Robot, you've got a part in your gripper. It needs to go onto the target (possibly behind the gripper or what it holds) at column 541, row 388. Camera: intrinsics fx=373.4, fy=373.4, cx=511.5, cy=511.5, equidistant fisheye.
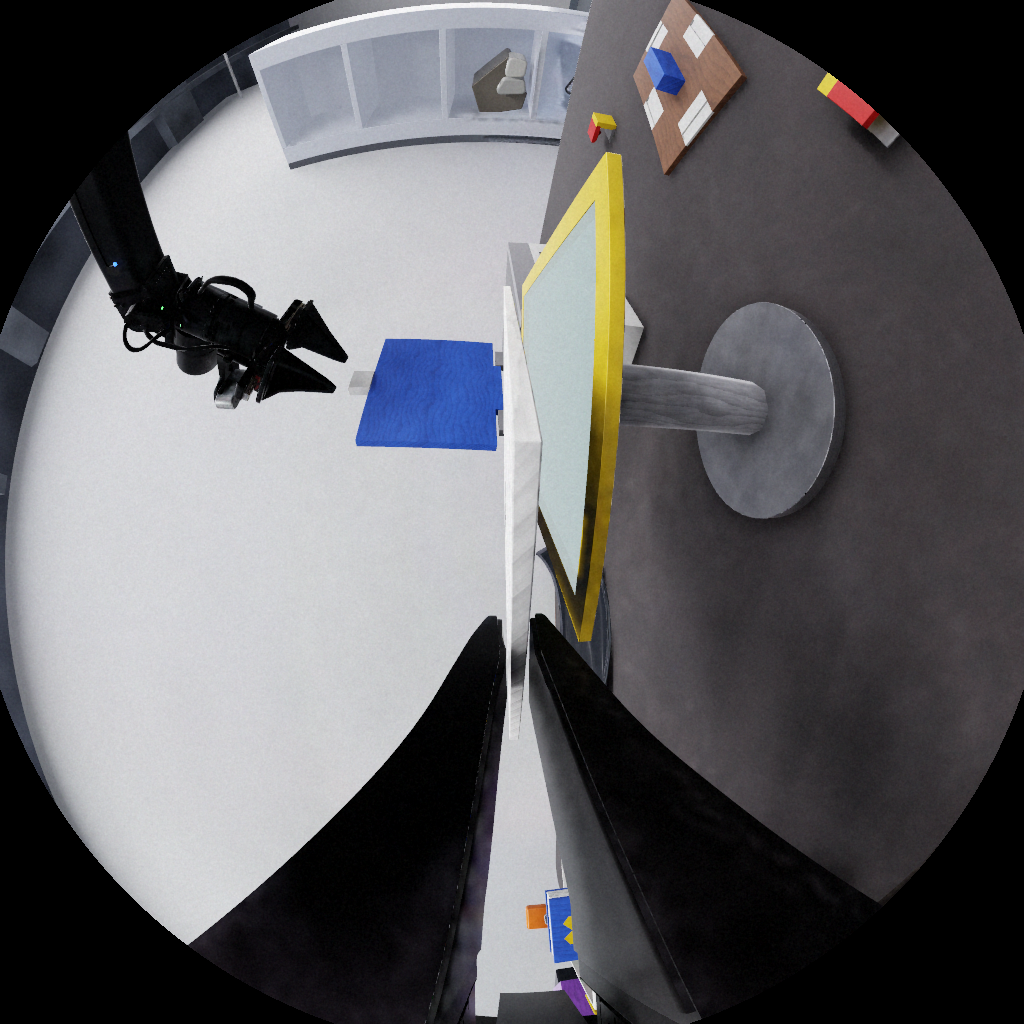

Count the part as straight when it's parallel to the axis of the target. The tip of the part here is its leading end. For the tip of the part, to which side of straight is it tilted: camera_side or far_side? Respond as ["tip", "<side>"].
["tip", "camera_side"]

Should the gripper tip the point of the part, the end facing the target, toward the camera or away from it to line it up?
Away from it

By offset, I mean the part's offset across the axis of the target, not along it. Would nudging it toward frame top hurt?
No

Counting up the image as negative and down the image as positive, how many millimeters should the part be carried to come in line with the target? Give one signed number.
-29.6 mm

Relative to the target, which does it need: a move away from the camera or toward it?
away
